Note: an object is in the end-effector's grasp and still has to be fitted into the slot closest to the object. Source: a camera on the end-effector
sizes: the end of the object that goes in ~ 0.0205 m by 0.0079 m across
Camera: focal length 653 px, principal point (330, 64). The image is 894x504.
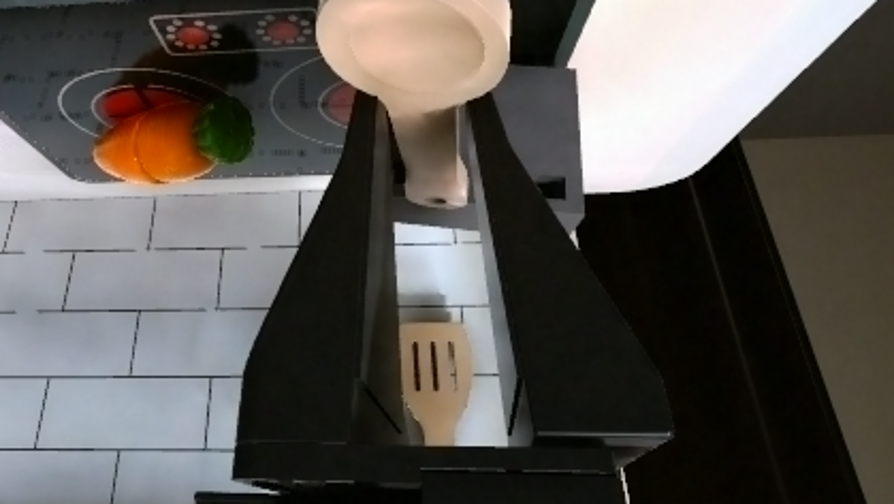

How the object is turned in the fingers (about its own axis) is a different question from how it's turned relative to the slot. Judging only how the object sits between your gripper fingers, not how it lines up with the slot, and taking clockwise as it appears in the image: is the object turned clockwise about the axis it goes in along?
Yes
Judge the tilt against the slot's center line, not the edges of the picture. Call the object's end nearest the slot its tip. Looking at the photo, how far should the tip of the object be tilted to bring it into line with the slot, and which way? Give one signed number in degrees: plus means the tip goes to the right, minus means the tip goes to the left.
-4°
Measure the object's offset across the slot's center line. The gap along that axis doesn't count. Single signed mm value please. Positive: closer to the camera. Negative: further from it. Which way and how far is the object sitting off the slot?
11.4
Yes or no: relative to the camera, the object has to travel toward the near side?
No
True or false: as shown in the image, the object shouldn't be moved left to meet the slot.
False
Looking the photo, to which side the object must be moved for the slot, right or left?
Left
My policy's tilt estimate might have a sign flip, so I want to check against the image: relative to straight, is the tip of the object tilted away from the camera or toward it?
The tip is tilted away from the camera.
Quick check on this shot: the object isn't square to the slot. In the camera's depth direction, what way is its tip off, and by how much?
Away from the camera, 6°
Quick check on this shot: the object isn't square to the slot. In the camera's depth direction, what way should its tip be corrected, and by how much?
Toward the camera, 6°
